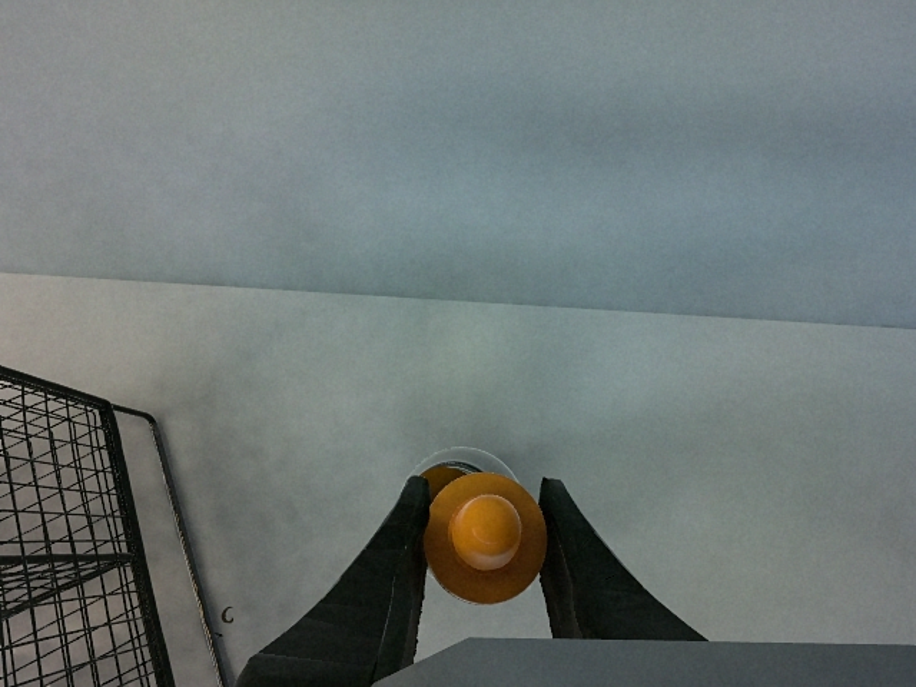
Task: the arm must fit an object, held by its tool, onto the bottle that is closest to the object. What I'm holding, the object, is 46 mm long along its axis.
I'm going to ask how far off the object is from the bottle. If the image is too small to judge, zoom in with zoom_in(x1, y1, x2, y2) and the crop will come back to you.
zoom_in(340, 387, 640, 687)
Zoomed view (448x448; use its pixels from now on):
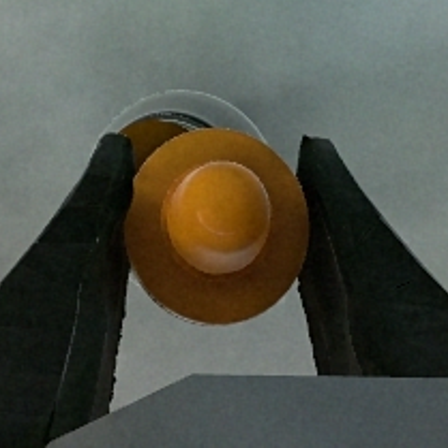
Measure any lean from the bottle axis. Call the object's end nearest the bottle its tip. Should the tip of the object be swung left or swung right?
It should be swung right.
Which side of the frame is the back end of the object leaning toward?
Right
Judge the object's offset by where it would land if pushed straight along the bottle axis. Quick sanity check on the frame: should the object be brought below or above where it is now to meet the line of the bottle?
Above
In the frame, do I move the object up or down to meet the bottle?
up
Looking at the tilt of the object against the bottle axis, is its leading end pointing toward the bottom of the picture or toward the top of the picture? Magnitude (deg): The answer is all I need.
down, 6°
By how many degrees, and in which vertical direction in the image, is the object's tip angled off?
6° down
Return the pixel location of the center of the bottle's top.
[153, 185]
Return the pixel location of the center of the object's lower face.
[212, 229]
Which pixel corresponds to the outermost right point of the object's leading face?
[298, 230]
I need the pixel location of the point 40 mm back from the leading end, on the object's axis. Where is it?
[226, 210]
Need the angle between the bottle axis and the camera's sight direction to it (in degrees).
6°
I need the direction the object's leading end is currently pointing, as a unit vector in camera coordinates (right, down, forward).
[0.00, 0.42, 0.91]
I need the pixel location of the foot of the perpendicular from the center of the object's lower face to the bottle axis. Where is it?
[148, 184]
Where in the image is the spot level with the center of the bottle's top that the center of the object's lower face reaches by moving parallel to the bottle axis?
[213, 227]
